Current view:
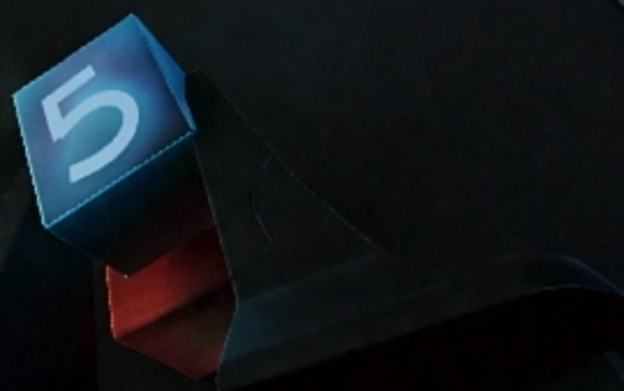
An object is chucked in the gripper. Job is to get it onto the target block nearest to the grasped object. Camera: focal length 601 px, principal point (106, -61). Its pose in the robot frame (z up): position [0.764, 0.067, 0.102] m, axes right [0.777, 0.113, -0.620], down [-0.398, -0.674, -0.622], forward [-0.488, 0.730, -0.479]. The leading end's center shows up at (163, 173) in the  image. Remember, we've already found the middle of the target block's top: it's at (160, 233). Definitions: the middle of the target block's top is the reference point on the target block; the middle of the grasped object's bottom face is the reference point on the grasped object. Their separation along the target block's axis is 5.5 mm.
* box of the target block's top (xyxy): [97, 138, 242, 340]
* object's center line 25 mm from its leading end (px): (105, 121)
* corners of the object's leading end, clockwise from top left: (86, 153), (193, 82), (258, 197), (128, 280)
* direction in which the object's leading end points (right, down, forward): [0.49, 0.62, 0.61]
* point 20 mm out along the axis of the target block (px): (99, 192)
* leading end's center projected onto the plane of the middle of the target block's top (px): (178, 184)
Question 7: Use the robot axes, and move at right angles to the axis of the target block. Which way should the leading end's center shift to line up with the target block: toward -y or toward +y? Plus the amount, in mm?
-y, 9.5 mm
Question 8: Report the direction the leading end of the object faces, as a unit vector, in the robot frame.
[-0.16, 0.08, -0.98]
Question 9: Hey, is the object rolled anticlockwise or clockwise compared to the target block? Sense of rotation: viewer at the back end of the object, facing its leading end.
anticlockwise
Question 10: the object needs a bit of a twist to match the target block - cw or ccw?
cw
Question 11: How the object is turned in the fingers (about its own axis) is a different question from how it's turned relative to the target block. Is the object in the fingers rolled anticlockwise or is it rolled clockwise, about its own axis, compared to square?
anticlockwise
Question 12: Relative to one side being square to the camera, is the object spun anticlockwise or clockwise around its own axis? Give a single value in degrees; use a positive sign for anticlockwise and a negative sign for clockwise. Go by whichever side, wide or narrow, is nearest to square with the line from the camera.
-22
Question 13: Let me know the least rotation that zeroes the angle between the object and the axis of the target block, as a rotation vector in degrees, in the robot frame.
[-5, -9, 0]
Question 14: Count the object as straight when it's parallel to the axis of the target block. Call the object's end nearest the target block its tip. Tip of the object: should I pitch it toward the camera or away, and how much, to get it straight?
Toward, 10°
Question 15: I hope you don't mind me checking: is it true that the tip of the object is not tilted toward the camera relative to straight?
Yes
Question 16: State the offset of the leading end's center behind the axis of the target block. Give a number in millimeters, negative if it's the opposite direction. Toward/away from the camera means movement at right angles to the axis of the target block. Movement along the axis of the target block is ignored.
2.4
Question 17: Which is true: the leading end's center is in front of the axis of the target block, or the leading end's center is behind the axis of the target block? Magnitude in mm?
behind, 2.4 mm
